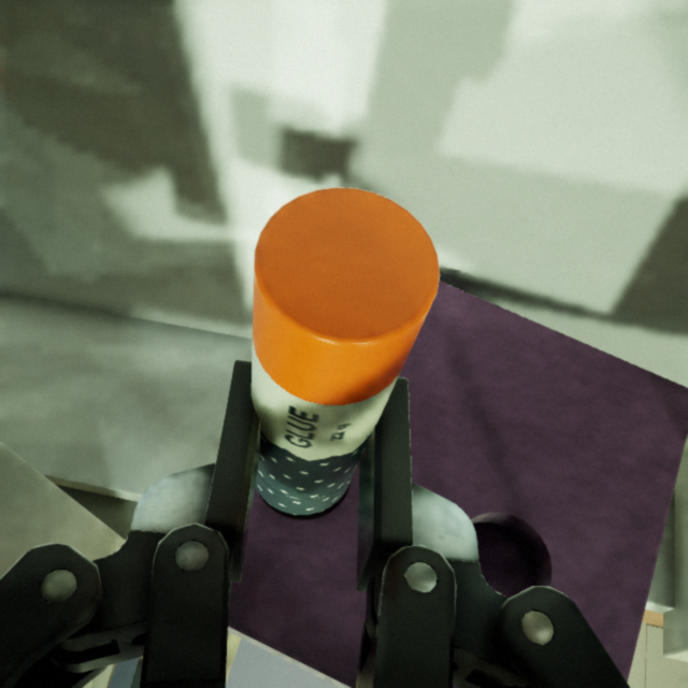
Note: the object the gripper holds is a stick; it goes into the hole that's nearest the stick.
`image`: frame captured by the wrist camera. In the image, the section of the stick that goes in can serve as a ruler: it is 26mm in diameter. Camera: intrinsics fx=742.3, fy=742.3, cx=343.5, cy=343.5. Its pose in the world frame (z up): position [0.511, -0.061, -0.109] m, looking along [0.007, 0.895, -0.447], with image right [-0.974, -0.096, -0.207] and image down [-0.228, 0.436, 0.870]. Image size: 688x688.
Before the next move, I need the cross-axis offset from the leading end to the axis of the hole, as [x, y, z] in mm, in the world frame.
[-0.3, 0.0, -3.8]
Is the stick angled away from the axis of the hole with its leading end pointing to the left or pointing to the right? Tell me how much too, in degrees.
left, 1°
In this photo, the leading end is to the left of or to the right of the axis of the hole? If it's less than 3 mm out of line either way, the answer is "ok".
ok
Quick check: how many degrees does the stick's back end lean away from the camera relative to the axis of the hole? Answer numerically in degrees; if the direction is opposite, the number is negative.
1
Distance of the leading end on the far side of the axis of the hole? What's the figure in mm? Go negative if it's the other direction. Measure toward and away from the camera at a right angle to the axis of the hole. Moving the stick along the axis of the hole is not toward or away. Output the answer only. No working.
-3.7
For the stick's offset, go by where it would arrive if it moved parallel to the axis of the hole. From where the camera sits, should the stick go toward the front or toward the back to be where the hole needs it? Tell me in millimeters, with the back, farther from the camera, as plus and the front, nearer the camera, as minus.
+3.7 mm
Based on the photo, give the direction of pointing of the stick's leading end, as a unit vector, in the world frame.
[0.01, 1.00, 0.01]
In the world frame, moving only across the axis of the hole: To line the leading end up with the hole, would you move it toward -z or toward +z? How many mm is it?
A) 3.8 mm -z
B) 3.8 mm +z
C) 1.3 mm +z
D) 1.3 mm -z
A
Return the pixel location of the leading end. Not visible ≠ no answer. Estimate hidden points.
[301, 464]
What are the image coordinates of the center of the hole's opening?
[303, 470]
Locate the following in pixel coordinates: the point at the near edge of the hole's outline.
[295, 519]
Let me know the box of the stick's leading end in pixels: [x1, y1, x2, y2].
[249, 416, 352, 515]
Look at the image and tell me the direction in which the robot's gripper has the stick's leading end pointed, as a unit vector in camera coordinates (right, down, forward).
[-0.11, 0.45, 0.89]
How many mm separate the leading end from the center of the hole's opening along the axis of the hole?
17.3 mm
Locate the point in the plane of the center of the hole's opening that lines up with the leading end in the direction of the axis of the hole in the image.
[298, 482]
